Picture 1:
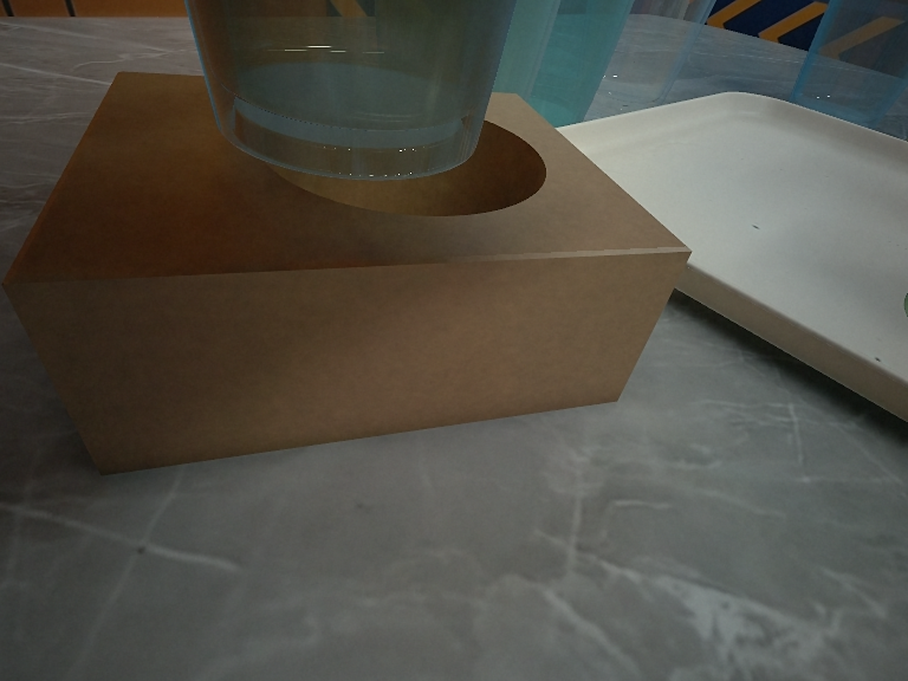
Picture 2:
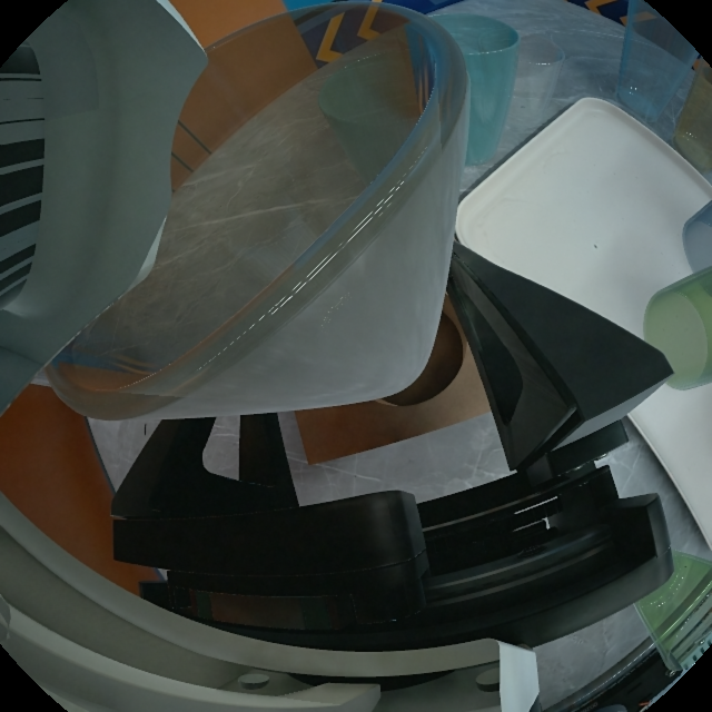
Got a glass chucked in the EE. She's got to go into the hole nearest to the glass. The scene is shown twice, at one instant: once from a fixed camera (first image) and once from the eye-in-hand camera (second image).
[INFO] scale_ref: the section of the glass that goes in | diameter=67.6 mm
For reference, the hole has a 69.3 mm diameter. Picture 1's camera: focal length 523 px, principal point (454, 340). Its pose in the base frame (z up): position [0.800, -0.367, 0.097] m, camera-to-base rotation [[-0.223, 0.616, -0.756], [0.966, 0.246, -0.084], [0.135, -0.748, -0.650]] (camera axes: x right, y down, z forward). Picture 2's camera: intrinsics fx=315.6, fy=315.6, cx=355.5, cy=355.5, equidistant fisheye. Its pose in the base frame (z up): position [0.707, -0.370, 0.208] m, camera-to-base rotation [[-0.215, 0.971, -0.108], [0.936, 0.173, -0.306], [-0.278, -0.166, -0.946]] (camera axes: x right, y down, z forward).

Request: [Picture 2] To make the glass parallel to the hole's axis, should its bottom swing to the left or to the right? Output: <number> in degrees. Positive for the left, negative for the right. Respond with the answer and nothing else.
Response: 0

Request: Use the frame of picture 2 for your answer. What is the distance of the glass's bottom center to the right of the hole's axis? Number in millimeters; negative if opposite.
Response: -13.2

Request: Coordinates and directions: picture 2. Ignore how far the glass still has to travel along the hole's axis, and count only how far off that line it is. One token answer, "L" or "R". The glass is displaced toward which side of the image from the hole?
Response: L

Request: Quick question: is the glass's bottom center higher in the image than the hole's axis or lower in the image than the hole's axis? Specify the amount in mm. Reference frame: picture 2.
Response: lower, 0.6 mm

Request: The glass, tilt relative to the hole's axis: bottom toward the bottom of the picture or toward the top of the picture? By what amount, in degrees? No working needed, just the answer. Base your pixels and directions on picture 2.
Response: down, 1°
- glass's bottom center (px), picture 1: (352, 130)
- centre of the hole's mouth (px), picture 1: (407, 146)
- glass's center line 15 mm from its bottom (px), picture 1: (354, 61)
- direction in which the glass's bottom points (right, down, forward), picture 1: [-0.14, 0.76, 0.63]
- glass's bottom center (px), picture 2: (375, 341)
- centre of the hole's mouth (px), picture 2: (400, 339)
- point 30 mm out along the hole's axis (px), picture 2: (390, 324)
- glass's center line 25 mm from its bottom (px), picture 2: (363, 328)
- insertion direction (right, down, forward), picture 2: [0.28, 0.17, 0.95]
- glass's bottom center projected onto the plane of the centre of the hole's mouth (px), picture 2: (376, 342)
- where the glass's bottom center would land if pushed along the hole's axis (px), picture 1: (352, 140)

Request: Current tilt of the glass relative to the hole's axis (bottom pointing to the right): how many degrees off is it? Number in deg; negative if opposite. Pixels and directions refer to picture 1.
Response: 0
